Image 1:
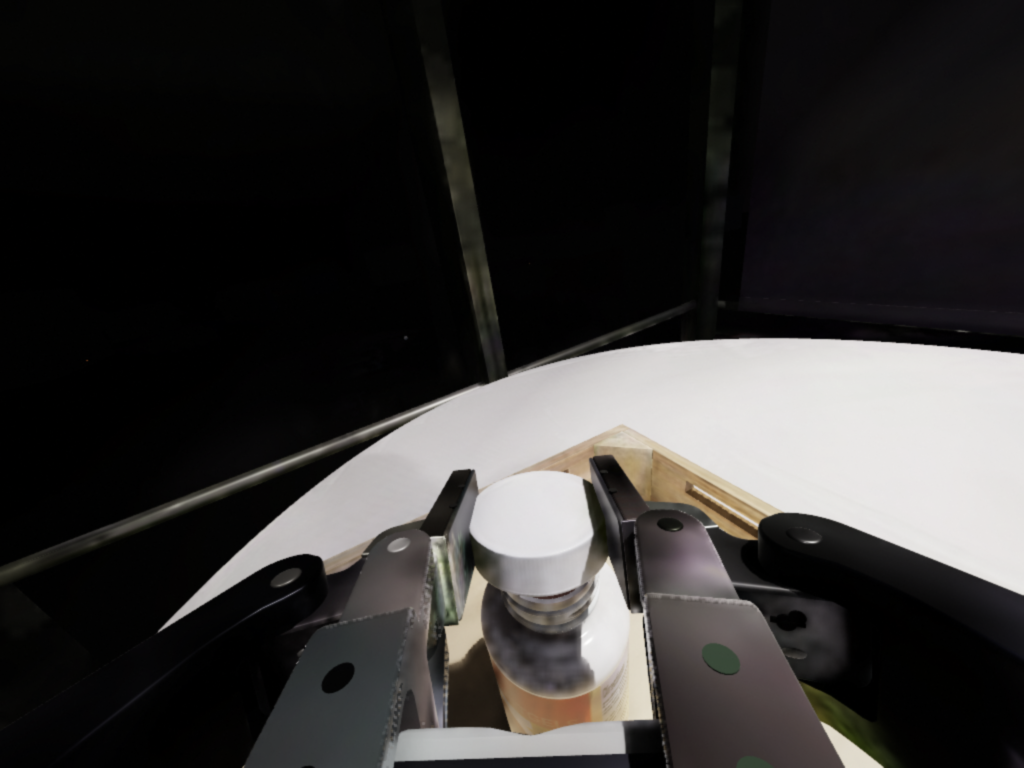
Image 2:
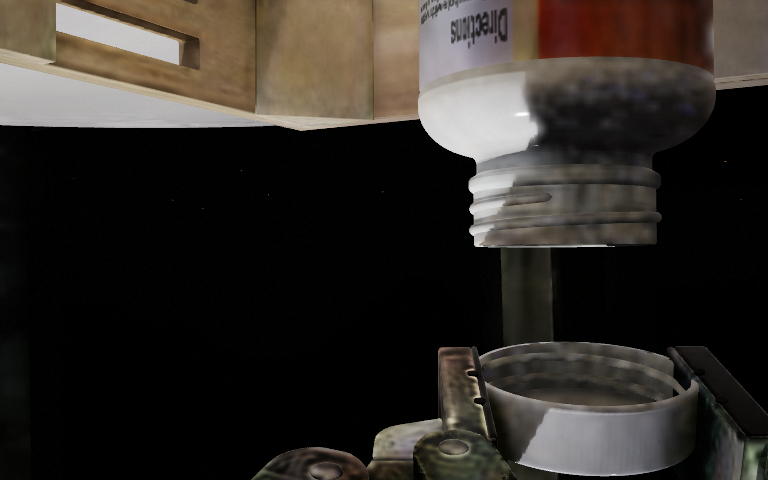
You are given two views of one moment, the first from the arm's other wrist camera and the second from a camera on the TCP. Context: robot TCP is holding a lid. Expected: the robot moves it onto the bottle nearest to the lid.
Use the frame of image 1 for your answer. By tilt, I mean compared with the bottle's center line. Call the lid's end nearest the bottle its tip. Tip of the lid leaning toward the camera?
Yes
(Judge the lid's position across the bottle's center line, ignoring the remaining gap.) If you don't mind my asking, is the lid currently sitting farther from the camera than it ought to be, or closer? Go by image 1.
closer
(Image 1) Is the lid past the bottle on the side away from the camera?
No
